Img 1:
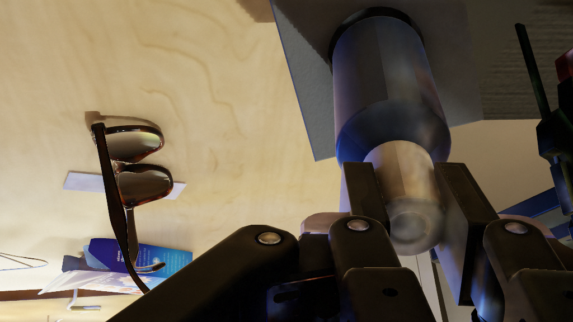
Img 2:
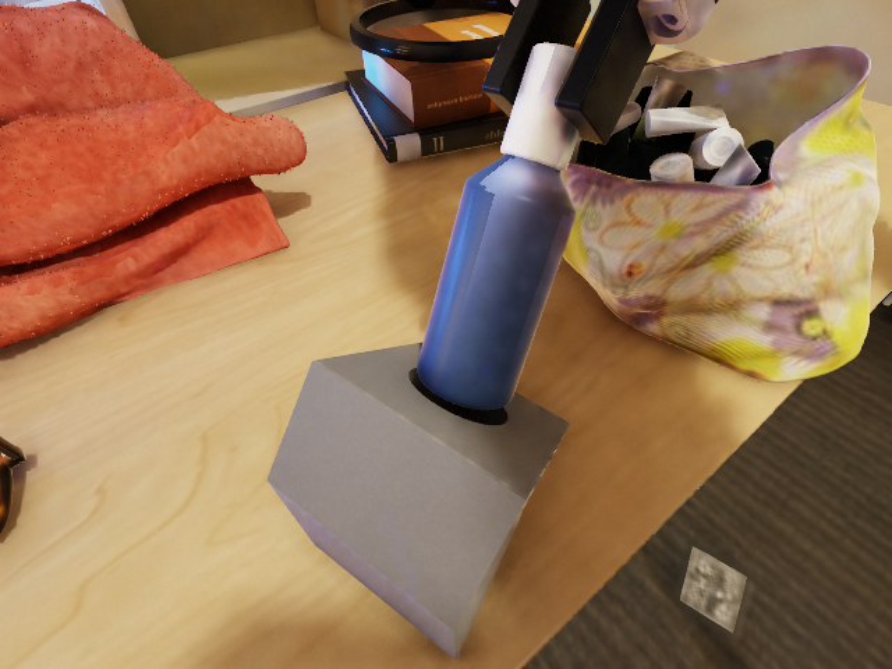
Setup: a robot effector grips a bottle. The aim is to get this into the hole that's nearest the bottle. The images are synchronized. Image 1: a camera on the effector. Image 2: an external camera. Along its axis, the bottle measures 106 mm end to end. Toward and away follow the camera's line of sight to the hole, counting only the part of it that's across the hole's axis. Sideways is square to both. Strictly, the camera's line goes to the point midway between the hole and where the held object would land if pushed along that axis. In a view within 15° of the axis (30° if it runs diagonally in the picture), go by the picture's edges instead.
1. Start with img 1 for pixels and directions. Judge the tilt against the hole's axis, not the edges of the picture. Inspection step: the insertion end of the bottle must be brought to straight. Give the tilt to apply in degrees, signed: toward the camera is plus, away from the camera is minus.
-8°
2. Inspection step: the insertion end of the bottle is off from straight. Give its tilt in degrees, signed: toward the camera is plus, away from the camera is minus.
8°
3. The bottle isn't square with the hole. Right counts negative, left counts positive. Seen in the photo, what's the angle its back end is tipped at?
6°
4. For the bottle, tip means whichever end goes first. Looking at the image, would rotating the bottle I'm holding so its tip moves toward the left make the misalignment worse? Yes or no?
No
